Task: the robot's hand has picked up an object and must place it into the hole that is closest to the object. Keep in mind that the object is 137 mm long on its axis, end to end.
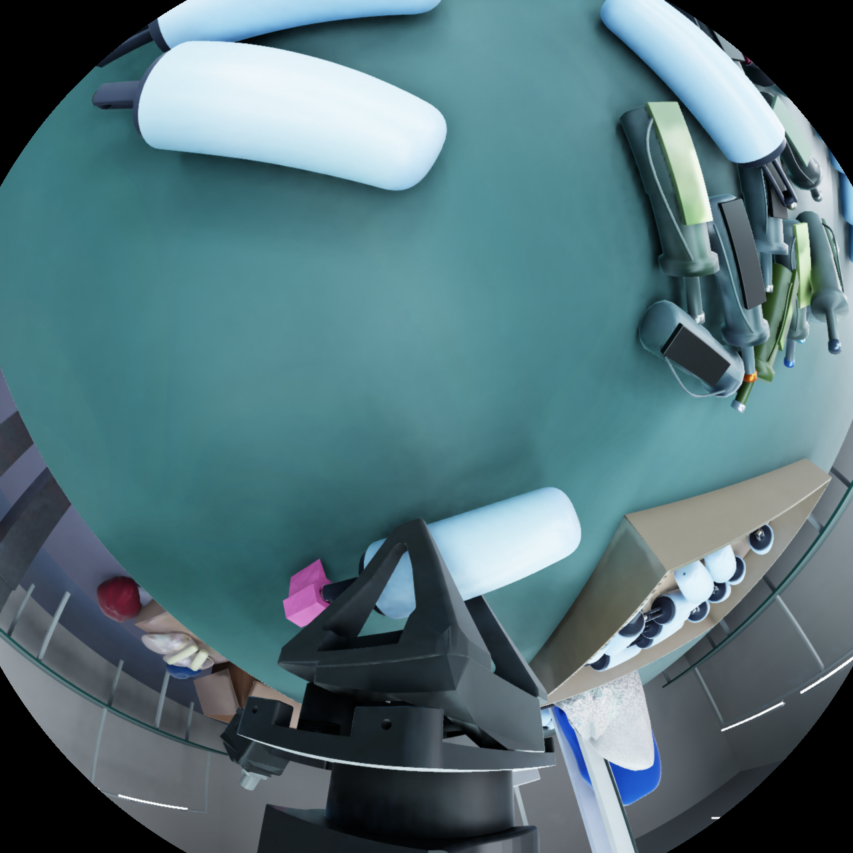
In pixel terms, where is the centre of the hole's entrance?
(328, 594)

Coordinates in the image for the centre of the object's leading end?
(322, 595)

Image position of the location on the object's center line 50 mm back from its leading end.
(398, 577)

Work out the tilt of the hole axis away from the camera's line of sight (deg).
46°

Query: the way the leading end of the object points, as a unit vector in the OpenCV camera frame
[-0.87, 0.42, 0.26]

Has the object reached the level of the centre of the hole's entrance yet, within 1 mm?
yes

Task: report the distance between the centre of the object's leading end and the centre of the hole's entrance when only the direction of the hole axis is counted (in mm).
0.2 mm

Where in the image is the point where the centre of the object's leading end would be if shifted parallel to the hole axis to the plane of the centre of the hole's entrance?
(321, 596)

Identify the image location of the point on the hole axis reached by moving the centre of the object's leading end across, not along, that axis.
(328, 594)

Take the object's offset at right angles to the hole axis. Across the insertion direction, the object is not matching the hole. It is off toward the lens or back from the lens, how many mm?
Toward the lens, 5.4 mm.

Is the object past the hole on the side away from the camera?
No

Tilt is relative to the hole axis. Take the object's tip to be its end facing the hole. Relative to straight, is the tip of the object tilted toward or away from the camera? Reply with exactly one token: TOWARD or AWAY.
TOWARD

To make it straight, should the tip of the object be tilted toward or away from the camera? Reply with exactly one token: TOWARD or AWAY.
AWAY

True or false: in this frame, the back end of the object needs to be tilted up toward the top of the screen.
True

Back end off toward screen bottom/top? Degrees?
Toward screen bottom, 12°
